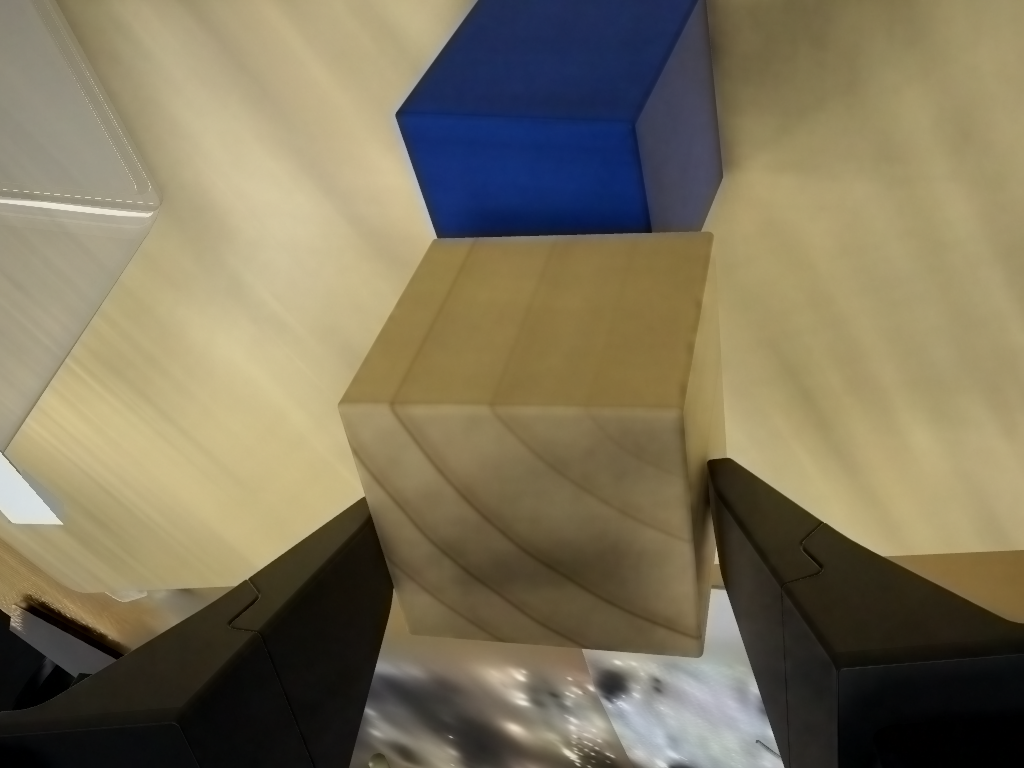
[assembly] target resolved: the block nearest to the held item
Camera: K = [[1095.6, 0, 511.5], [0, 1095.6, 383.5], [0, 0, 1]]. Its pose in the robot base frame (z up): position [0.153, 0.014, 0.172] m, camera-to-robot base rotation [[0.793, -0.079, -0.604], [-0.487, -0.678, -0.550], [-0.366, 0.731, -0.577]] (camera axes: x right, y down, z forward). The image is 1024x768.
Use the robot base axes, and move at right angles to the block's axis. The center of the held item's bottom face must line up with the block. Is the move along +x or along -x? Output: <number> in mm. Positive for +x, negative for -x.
-17.9
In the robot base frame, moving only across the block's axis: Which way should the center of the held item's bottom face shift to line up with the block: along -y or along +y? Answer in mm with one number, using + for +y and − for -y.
11.9
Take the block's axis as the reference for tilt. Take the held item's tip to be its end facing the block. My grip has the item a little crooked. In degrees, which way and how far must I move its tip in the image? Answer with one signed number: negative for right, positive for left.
-3°
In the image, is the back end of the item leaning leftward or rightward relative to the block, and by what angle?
Rightward, 3°
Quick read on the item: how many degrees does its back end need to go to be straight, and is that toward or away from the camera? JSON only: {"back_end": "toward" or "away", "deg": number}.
{"back_end": "away", "deg": 15}
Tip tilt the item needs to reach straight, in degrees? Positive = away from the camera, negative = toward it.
-15°
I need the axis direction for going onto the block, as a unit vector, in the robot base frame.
[0.00, 0.00, -1.00]
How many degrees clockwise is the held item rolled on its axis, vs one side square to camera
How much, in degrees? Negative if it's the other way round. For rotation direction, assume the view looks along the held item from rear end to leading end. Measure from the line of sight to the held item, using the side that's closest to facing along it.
-21
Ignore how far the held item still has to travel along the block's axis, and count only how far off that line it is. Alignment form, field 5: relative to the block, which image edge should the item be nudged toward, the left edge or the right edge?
Left edge
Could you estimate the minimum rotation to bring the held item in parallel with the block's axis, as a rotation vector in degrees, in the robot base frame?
[8, -14, 0]
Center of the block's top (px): [533, 222]
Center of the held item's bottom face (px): [585, 351]
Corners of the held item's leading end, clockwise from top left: [431, 236], [714, 228], [727, 458], [480, 451]
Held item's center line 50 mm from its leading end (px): [527, 535]
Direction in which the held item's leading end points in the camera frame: [0.23, -0.60, 0.77]
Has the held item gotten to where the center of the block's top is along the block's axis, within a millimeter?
No
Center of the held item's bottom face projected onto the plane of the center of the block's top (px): [631, 251]
